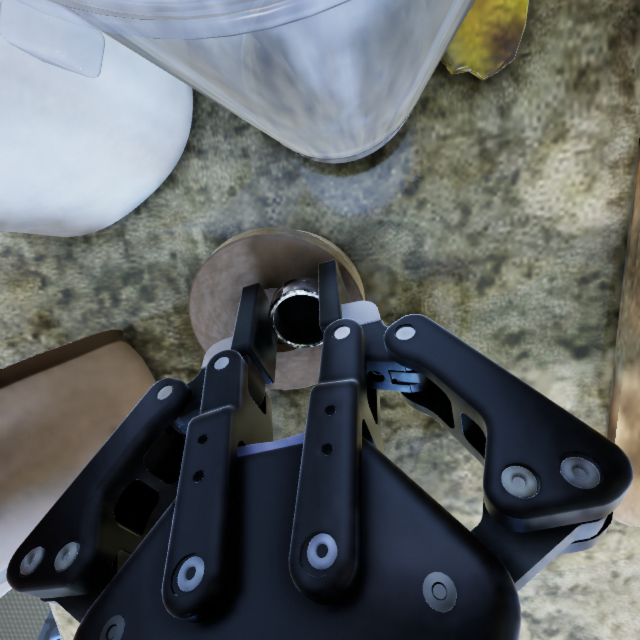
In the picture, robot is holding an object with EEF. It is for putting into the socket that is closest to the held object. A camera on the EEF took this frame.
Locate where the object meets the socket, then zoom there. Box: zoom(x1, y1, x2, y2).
zoom(190, 210, 430, 450)
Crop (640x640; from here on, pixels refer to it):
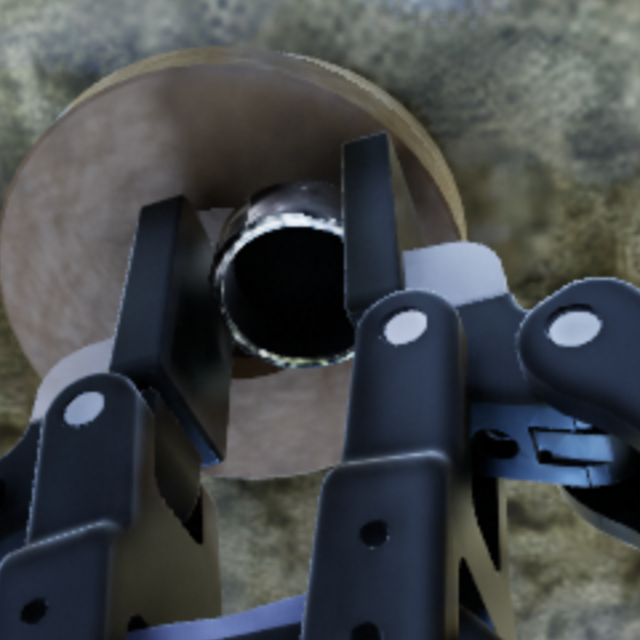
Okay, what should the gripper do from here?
Tilt the object's rear end 3 degrees left, pivoting on its leading end. Shift the object 10.1 mm left and 12.3 mm farther from the camera. Then guide it straight in.
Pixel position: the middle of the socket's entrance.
(231, 298)
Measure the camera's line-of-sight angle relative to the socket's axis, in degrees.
32
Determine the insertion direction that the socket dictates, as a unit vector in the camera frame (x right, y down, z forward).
[0.05, -0.50, 0.87]
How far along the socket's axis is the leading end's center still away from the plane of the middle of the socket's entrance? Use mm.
2.7 mm
